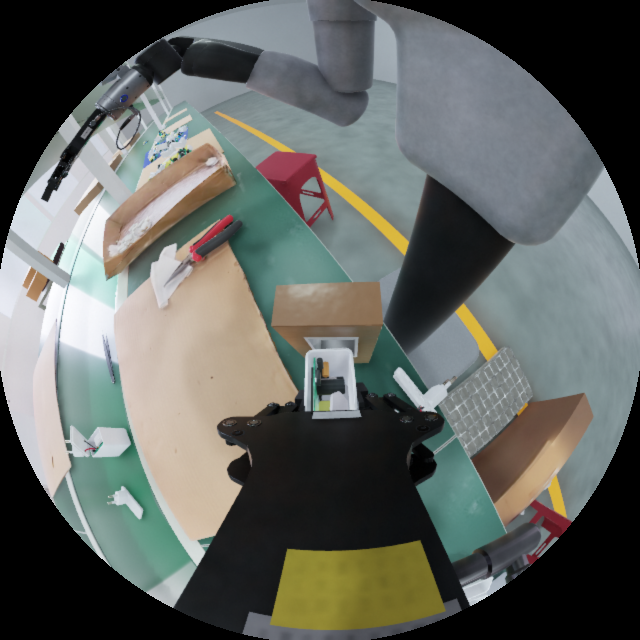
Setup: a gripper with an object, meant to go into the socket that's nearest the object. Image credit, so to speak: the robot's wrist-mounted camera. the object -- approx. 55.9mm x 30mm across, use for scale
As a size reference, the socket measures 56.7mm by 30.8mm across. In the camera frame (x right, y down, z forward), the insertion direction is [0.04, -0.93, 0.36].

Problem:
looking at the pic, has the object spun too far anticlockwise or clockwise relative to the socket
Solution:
clockwise
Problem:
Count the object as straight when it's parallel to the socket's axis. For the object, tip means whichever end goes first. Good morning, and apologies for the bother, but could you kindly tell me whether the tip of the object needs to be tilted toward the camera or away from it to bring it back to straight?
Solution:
Toward
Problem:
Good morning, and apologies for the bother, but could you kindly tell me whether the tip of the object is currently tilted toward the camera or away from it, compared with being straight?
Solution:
Away
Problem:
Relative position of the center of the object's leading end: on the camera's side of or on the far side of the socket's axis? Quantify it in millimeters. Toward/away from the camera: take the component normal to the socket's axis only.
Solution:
Hard to tell from this view: probably between 4.0 mm to the camera's side and 10.0 mm to the far side. A closer look or another angle would help.
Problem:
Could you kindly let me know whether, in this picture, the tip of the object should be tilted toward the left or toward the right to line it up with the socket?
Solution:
The tip should be tilted toward the right.
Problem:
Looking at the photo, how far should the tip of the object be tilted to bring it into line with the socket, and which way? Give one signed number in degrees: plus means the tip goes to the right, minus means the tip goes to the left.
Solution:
3.5°
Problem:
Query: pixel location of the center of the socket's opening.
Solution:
(334, 349)
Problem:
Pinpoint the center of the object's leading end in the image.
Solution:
(330, 368)
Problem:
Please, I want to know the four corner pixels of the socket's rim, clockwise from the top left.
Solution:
(307, 338), (355, 338), (354, 356), (320, 356)
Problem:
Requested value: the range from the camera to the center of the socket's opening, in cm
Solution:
17.1 cm
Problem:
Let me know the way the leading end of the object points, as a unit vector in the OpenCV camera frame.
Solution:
[-0.01, -0.76, 0.65]
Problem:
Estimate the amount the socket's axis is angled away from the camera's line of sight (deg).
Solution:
76.5°
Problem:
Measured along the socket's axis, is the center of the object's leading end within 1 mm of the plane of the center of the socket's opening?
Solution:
no
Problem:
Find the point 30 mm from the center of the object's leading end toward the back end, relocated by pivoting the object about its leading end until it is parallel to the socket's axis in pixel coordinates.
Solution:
(329, 408)
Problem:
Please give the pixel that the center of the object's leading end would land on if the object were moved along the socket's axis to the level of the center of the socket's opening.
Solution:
(331, 348)
